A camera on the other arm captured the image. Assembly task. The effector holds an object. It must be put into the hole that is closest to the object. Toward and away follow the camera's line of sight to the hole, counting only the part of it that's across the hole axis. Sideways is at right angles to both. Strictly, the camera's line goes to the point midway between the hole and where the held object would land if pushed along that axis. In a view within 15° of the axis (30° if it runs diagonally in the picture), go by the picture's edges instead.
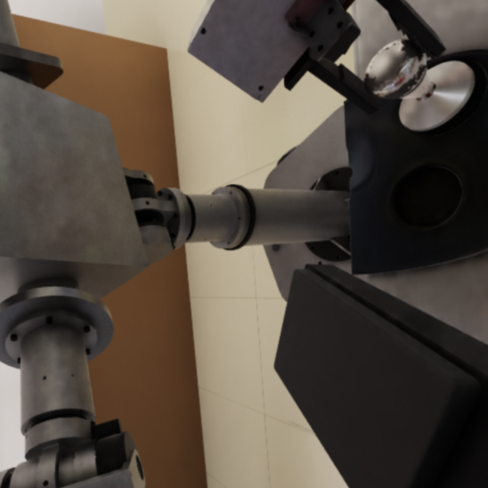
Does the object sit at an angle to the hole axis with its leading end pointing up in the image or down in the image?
Down
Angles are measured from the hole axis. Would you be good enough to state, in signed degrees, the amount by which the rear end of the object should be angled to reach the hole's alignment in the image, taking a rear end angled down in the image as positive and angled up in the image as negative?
+9.1°
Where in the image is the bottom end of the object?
(435, 98)
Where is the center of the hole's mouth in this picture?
(441, 99)
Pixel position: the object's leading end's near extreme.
(465, 105)
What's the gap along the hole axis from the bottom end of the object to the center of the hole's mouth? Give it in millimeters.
9.0 mm
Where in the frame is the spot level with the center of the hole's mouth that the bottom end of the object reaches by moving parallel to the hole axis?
(440, 99)
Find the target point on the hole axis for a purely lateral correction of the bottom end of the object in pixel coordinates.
(436, 97)
